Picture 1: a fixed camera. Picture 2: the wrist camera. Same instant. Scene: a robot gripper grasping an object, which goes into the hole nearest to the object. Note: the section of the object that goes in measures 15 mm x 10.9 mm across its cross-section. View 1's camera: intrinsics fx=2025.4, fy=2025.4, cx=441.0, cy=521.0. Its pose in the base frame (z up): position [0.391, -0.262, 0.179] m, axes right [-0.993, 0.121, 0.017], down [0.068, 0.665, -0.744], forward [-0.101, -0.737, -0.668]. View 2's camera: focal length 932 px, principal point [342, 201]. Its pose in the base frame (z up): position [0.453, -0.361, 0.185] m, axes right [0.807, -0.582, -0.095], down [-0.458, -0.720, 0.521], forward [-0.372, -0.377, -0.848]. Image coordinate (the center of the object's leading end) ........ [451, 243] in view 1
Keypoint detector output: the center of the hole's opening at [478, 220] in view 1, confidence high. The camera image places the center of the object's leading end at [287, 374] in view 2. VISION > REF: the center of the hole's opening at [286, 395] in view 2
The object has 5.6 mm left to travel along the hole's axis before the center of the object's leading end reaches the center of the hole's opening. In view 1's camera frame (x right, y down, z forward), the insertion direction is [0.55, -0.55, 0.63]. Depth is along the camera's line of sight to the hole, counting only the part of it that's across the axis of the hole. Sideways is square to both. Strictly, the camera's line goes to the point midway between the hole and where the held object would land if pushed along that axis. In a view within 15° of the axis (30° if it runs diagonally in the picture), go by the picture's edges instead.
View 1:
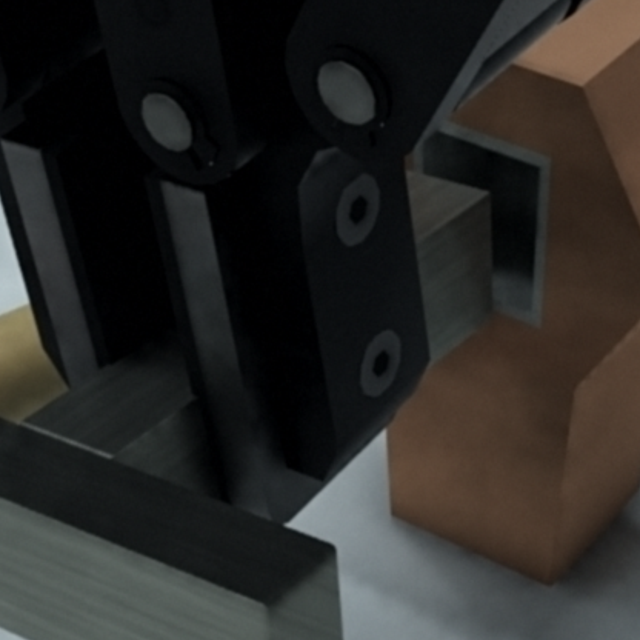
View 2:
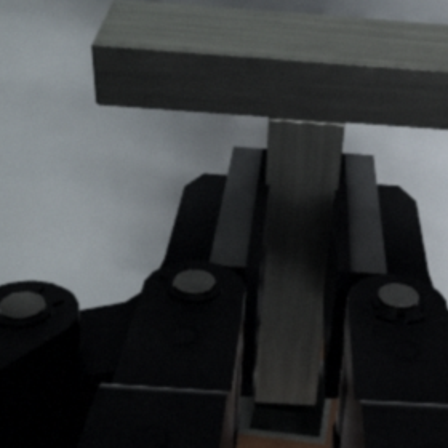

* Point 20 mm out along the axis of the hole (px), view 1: [374, 309]
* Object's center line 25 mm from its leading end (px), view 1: [311, 343]
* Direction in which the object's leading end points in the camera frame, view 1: [0.56, -0.49, 0.67]
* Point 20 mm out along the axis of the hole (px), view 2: [291, 312]
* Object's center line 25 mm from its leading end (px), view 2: [294, 271]
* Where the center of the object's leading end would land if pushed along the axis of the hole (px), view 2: [285, 396]
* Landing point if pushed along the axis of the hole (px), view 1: [479, 219]
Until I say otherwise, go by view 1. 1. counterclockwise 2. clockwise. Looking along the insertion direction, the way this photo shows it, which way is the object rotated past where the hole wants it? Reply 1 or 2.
1
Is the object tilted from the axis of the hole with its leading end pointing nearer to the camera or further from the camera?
Further
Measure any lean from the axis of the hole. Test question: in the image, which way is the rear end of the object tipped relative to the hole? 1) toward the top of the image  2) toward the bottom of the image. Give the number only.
1
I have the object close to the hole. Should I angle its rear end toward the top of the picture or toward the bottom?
Bottom
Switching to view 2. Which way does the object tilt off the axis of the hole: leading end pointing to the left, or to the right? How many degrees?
Left, 1°
